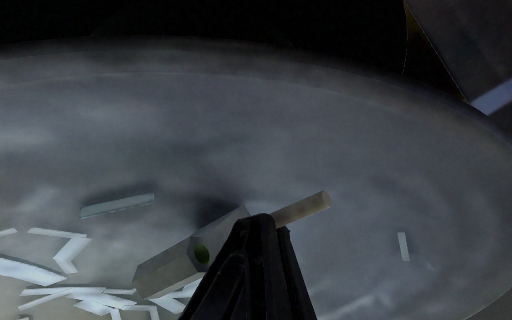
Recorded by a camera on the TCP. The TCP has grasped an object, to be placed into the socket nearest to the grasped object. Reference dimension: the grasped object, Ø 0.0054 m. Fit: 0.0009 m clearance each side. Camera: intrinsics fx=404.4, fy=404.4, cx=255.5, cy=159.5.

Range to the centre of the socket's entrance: 14.6 cm
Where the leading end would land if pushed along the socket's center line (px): (207, 251)
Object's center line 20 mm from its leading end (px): (279, 218)
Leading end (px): (232, 238)

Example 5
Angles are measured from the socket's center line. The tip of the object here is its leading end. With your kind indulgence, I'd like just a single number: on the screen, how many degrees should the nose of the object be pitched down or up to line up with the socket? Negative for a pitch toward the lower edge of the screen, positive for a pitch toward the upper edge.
-3°

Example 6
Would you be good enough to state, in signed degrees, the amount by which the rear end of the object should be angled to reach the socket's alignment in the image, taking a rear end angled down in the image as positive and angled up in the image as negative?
-3°

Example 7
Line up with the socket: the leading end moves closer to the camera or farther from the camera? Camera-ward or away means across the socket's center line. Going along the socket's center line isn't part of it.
Closer
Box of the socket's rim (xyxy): [194, 244, 209, 264]
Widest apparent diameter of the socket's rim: 21 px
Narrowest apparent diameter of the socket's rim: 14 px
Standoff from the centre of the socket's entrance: 12.6 mm
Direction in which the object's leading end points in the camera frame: [-0.77, 0.41, 0.49]
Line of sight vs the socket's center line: 48 deg
